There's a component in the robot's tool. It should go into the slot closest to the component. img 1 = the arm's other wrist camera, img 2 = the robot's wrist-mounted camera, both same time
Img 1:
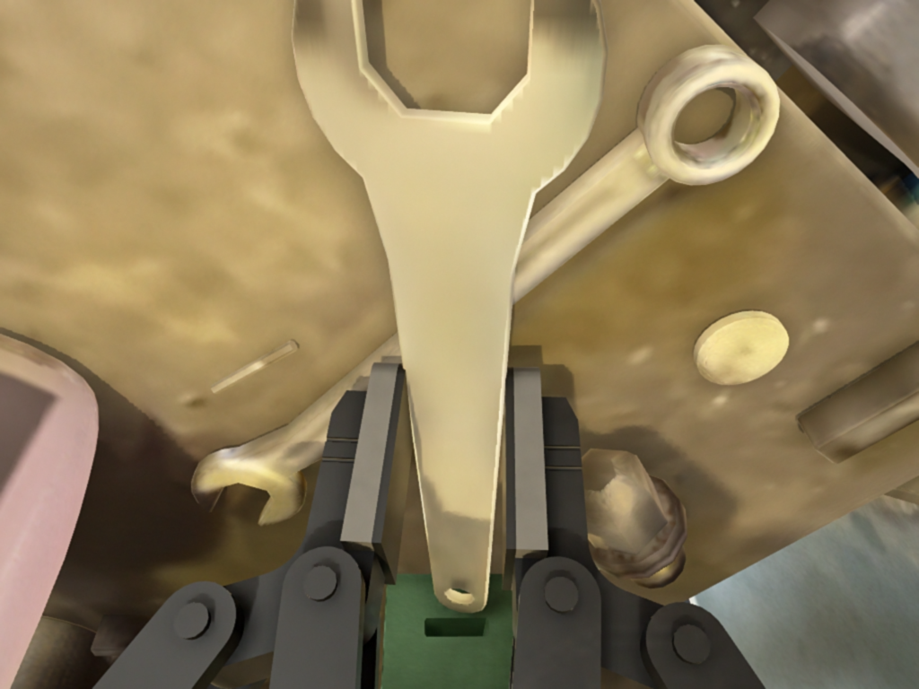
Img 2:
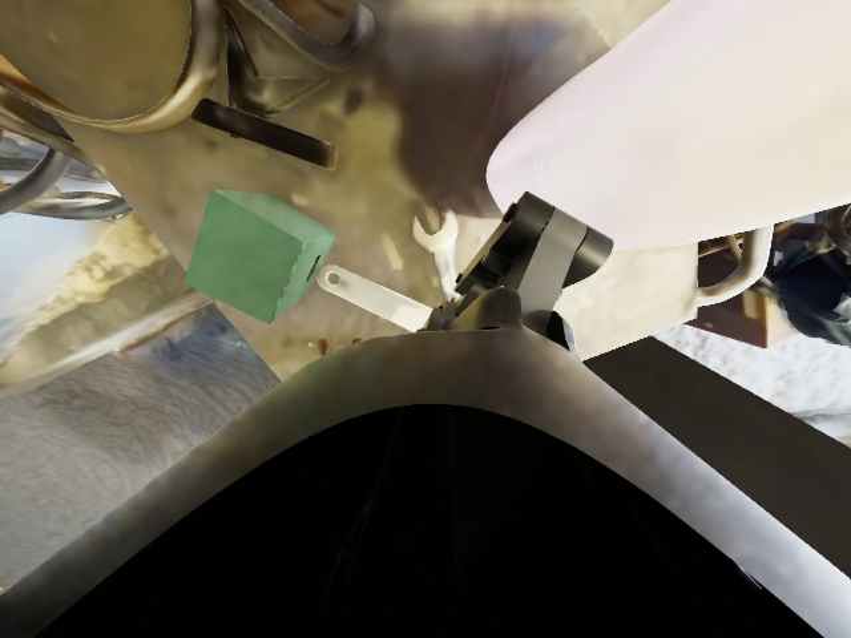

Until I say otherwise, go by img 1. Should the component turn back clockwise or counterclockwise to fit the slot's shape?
counterclockwise

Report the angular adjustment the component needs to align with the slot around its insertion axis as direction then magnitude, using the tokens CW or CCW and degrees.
CCW 14

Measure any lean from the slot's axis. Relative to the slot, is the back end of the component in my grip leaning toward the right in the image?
No

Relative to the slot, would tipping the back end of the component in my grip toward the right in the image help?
Yes

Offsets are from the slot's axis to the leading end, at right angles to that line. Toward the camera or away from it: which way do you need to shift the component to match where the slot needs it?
Toward

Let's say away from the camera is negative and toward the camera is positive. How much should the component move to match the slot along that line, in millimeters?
+5.1 mm

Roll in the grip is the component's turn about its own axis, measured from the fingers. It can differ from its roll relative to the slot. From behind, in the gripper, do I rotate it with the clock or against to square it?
against

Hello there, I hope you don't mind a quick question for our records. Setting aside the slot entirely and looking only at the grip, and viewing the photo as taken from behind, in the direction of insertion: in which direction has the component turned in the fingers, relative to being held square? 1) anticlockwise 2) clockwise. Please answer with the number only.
2

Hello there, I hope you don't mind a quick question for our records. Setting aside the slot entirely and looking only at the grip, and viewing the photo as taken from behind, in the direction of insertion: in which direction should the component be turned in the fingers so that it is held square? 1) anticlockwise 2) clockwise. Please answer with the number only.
1
